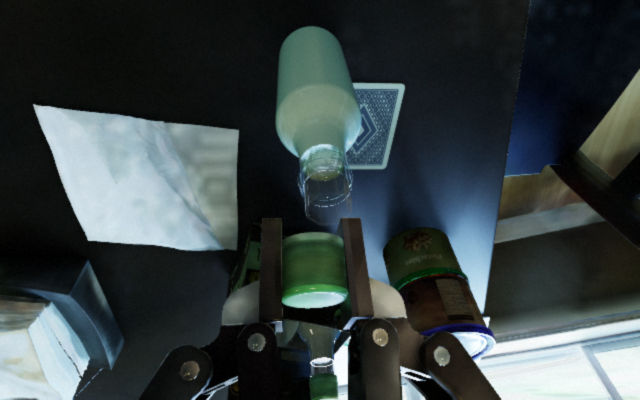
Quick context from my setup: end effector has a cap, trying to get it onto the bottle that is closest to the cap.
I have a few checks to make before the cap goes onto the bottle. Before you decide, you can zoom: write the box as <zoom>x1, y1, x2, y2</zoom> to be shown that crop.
<zoom>220, 170, 400, 350</zoom>
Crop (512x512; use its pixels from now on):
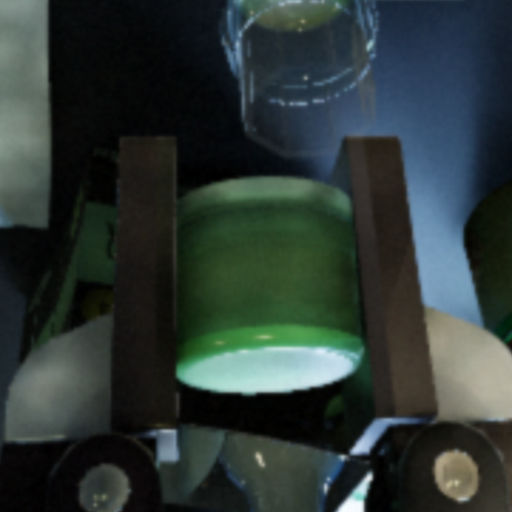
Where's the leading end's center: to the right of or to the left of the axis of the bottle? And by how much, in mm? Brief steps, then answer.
Leading end at (260, 216), bottle at (309, 112)
Gap along the axis ≈ 18.6 mm
Pushed straight on, it lands at (254, 116)
Its miss has a component of 55.0 px to the left
Scale that way ≈ 6.8 px/mm
Offset = 55.0 / 6.8 = 8.1 mm
So: left, 8.1 mm
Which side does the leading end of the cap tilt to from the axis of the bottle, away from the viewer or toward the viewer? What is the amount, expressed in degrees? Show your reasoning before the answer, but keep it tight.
If it were straight, the cap would be seen about 51° from end-on
It's seen about 67° from end-on
Its back end leans 67 - 51 = 16° away from the viewer, so its leading end points toward the viewer
So: toward, 16°
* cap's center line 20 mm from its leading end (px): (267, 366)
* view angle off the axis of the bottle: 46°
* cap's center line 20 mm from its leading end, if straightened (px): (268, 348)
